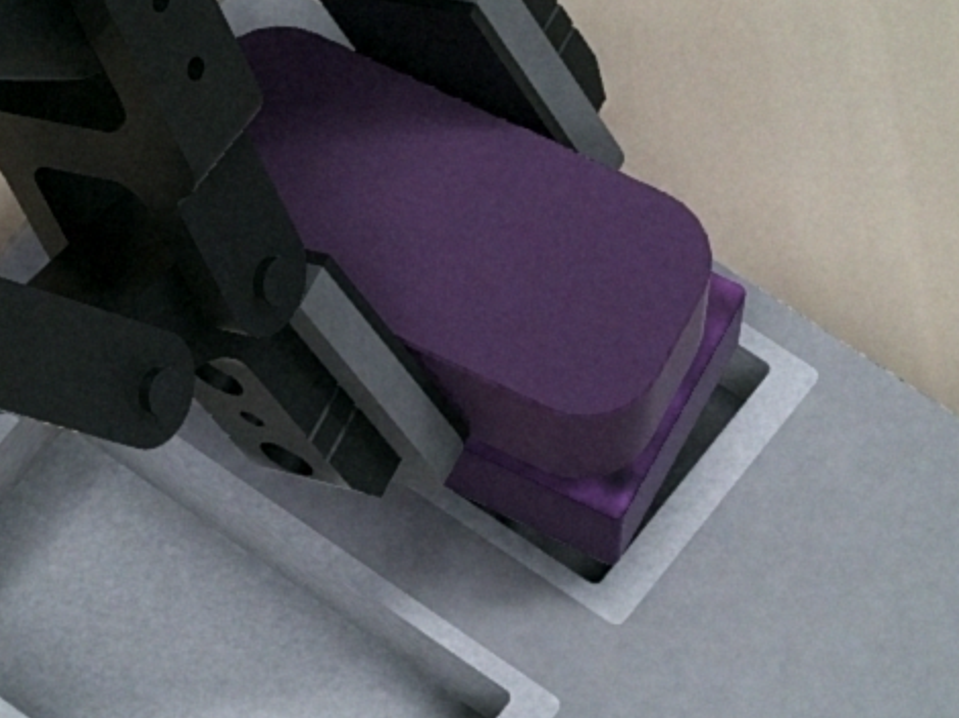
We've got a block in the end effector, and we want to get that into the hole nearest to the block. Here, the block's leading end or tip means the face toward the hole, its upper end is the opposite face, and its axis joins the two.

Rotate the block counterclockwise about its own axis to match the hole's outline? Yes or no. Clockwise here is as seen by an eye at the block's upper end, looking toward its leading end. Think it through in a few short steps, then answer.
Across its leading end, its midline runs from [187, 222] to [679, 455]
Matched to the hole, that would run from [212, 187] to [655, 492]
So it's rolled about 10° counterclockwise
=> no
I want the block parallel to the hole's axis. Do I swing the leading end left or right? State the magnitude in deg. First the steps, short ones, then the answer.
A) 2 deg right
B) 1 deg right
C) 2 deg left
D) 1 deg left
Leading end at [430, 337]
30 mm back along its center line: [430, 225]
If it were straight, that would be at [423, 218]
The difference has a component of 7.4 px right
At about 9.3 px/mm, that's 7.4 / 9.3 = 0.8 mm
Its upper end leans asin(0.8 / 30) = 2° that way, so its leading end points left
=> A
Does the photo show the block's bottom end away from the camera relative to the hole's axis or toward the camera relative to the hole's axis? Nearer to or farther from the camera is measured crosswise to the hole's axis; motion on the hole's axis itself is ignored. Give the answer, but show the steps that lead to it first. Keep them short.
Leading end at [430, 337], hole at [454, 323]
Gap along the axis ≈ 2.6 mm
Pushed straight in, it lands at [431, 347]
Its miss has a component of 23.1 px toward the camera
Scale that way ≈ 7.93 px/mm
Offset = 23.1 / 7.93 = 2.9 mm
=> toward
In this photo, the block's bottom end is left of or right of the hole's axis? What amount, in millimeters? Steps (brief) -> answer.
Leading end at [430, 337], hole at [454, 323]
Gap along the axis ≈ 2.6 mm
Pushed straight in, it lands at [431, 347]
Its miss has a component of 24.4 px left
Scale that way ≈ 8.78 px/mm
Offset = 24.4 / 8.78 = 2.8 mm
=> left, 2.8 mm
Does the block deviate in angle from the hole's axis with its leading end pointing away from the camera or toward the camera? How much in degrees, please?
away, 2 deg
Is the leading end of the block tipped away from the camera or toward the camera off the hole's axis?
away
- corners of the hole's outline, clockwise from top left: [319, 70], [773, 366], [596, 590], [139, 279]
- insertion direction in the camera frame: [0.04, 0.43, 0.90]
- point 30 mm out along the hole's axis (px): [448, 204]
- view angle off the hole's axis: 26 deg
